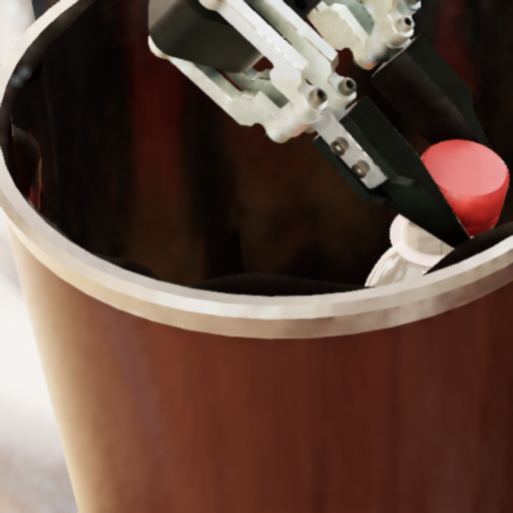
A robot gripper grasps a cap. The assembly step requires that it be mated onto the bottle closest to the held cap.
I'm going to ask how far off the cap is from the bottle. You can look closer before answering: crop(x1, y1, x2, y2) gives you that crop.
crop(313, 130, 513, 330)
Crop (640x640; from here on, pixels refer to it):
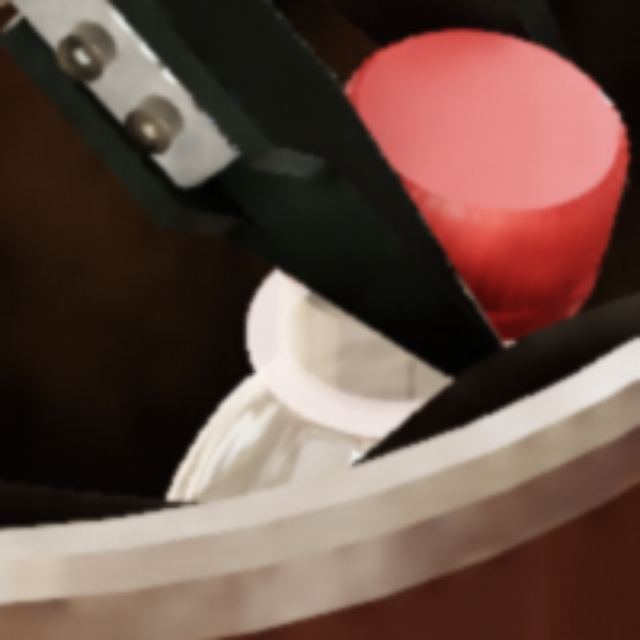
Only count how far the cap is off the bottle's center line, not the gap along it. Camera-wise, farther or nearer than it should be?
Nearer
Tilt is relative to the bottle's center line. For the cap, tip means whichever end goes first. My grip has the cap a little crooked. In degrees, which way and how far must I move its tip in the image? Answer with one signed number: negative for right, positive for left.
-9.3°
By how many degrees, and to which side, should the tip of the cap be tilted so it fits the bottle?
9.3° to the right
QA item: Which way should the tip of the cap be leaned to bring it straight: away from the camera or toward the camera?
The tip should be leaned 1.9° toward the camera.
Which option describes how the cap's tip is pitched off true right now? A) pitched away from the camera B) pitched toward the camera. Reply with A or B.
A
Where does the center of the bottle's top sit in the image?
(395, 326)
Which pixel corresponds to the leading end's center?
(455, 241)
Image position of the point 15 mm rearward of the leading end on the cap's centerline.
(482, 136)
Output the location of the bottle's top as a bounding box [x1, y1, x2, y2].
[248, 229, 543, 427]
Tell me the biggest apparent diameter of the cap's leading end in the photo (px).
291 px
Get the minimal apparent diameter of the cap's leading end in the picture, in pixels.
194 px
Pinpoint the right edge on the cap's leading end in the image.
(598, 262)
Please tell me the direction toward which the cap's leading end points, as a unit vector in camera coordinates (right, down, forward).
[-0.09, 0.69, 0.72]
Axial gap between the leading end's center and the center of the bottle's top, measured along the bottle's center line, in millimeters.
18 mm
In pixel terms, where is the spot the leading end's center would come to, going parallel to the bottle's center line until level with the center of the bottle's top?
(450, 364)
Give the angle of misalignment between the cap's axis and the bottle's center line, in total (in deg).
9.5°
